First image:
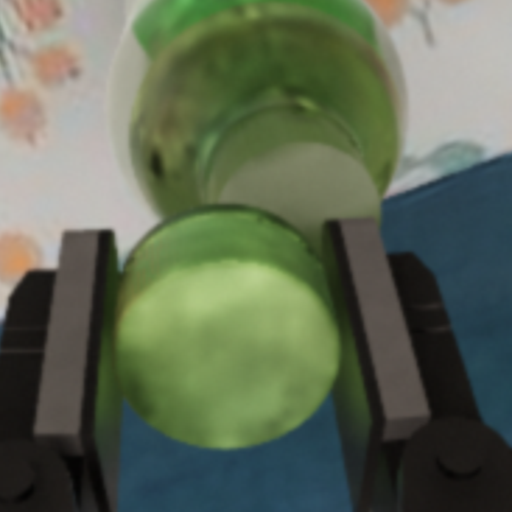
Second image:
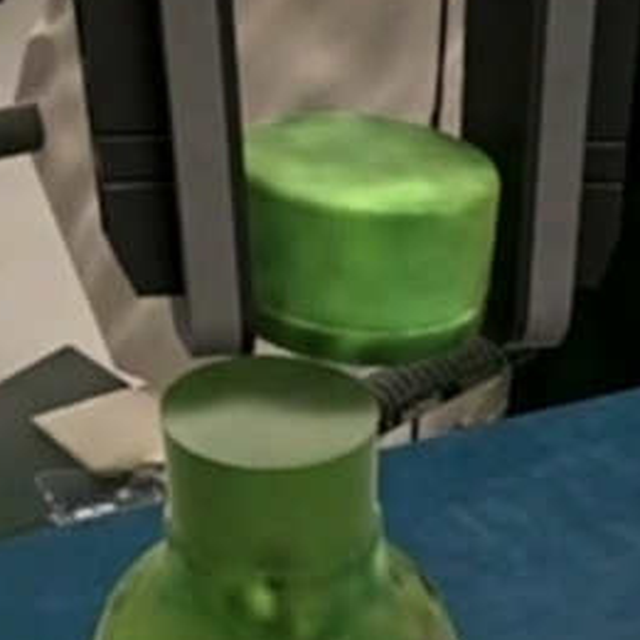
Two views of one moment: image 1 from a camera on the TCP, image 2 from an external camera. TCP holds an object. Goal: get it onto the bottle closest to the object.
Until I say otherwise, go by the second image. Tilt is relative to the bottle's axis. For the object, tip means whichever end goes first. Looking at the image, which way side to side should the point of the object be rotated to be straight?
Right

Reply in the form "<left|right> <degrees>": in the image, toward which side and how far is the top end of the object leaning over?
right 2.0

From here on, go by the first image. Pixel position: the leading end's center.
(223, 299)

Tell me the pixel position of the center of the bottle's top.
(298, 222)

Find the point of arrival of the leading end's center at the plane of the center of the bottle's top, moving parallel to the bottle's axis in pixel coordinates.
(219, 275)

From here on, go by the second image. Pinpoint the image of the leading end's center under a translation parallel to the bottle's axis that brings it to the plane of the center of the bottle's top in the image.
(355, 366)

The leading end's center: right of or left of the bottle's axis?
right

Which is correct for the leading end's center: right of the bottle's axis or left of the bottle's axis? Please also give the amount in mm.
10.2 mm right

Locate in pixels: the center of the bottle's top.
(270, 407)

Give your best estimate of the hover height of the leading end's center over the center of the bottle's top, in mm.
7.5

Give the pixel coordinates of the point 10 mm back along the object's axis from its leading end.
(362, 219)

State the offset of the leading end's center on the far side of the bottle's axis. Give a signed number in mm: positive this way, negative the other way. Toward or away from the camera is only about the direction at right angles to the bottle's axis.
+10.3

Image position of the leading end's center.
(357, 306)

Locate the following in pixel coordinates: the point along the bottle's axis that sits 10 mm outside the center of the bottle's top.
(267, 324)

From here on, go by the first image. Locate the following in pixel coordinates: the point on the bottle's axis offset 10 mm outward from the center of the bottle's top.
(309, 251)

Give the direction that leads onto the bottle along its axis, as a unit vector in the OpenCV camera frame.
[-0.06, -0.33, 0.94]

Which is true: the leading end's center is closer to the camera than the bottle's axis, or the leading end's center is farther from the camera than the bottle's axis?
farther
